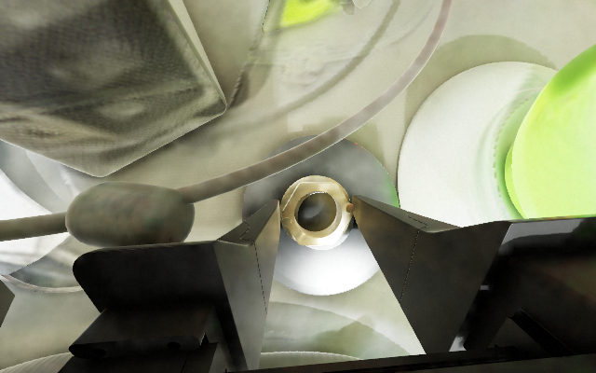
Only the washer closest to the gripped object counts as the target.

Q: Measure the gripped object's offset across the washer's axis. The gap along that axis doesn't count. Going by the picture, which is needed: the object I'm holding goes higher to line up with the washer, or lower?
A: lower

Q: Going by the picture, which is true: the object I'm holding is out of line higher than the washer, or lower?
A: higher

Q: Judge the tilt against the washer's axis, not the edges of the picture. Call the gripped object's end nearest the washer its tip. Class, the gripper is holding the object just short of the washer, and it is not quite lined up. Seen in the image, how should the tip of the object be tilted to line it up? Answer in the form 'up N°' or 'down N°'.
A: down 10°

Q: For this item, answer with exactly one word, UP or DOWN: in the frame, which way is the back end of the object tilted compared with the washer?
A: DOWN

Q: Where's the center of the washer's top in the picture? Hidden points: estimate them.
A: (321, 216)

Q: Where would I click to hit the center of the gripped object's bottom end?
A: (315, 210)

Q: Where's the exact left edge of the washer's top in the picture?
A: (288, 216)

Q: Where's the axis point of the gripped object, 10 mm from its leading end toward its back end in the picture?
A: (317, 214)

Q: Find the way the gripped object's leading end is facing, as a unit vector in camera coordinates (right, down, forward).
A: [-0.05, -0.09, 0.99]

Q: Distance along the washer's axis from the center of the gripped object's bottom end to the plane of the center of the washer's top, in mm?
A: Hard to tell when looking along the axis: probably 0 to 10 mm. A side view would settle it.

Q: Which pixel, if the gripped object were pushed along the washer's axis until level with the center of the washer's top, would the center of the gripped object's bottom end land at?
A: (314, 210)

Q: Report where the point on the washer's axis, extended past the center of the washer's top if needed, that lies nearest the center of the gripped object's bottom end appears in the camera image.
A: (323, 217)

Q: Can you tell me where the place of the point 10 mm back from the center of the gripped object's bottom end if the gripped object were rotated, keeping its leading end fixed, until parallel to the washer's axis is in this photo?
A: (317, 211)
